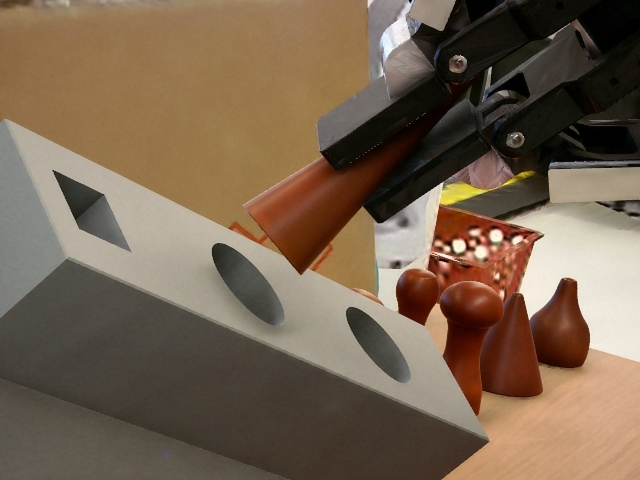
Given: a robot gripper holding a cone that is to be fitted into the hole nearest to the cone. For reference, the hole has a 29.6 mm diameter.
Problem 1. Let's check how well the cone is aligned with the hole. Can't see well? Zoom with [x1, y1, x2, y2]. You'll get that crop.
[40, 60, 430, 450]
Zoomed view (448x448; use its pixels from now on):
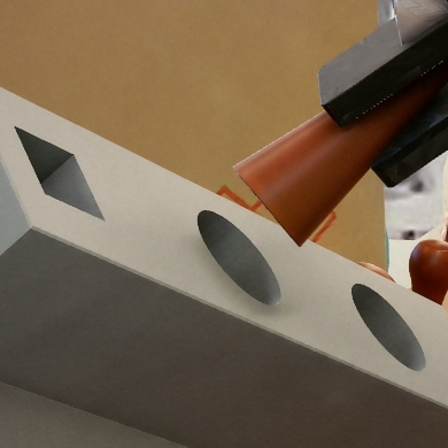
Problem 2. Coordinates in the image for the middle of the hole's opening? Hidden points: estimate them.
(239, 257)
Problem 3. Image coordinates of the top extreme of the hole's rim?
(200, 211)
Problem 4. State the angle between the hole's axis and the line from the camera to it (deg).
71°
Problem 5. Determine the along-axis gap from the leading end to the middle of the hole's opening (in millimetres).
19.5 mm
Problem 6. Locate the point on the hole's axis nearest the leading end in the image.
(297, 208)
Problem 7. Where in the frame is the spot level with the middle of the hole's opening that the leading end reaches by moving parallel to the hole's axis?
(206, 258)
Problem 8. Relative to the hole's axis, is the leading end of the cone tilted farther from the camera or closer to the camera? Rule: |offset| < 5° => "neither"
closer
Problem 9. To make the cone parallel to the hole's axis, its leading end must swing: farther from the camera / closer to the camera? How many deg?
farther, 18°
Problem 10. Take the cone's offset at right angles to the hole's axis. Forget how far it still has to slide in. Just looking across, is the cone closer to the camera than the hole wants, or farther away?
closer
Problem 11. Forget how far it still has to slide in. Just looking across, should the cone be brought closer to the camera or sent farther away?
farther away
